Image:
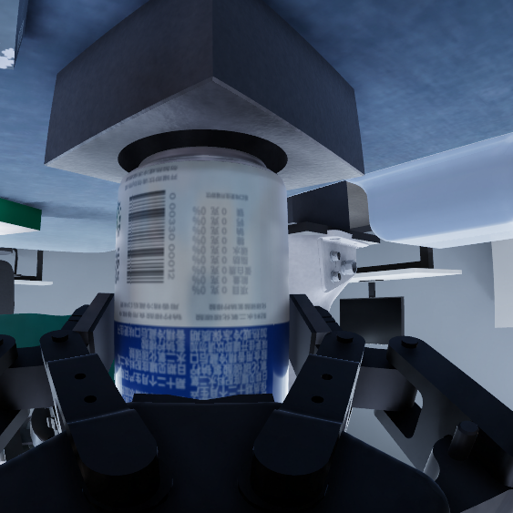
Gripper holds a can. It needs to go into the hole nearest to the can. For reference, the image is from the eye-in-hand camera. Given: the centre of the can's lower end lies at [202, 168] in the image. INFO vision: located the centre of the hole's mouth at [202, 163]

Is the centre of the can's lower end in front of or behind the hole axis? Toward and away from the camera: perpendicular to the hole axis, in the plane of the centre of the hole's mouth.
in front
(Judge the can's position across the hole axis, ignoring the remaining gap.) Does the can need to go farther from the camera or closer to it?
Farther from the camera, by 3 mm.
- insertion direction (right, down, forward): [0.00, -0.99, 0.15]
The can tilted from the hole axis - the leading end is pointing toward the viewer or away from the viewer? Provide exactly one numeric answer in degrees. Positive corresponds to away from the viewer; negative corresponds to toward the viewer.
-0.3
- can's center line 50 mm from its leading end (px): [201, 299]
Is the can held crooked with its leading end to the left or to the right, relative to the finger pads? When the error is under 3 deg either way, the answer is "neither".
neither
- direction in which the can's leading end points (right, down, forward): [0.00, -0.99, 0.15]
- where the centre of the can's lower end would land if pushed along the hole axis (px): [202, 161]
